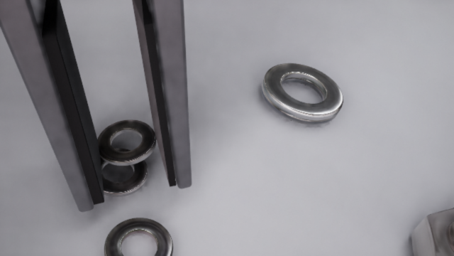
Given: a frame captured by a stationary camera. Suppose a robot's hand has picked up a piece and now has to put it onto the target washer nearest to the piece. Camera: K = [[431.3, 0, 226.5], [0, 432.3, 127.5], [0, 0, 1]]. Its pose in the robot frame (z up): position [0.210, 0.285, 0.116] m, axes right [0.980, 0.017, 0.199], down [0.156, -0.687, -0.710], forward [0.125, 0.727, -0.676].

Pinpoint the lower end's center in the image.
(127, 143)
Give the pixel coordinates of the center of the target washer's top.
(118, 169)
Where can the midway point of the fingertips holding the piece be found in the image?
(131, 166)
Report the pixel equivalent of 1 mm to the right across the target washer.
3.1
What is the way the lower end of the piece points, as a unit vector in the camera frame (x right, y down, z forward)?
[-0.01, 0.70, 0.71]
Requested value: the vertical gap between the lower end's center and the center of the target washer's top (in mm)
4 mm
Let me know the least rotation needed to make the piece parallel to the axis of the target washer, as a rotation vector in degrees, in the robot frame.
[-2, 11, 0]
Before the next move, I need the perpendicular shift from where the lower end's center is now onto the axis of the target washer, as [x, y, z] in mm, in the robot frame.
[-1.3, -8.0, 0.0]
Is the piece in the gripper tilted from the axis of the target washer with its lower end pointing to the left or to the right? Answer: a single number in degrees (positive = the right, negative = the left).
11
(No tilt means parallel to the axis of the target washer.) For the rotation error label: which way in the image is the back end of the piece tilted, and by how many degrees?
Left, 11°
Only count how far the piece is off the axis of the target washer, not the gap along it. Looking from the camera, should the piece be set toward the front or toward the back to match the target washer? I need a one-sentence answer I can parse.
It should be set toward the front.
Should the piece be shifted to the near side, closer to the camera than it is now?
Yes
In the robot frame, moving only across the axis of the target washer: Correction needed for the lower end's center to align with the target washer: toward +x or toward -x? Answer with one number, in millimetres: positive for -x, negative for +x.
1
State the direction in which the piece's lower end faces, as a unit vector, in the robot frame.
[0.19, 0.04, -0.98]
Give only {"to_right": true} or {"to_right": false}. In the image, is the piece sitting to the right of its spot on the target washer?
{"to_right": true}
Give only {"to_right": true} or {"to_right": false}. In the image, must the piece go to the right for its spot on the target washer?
{"to_right": false}
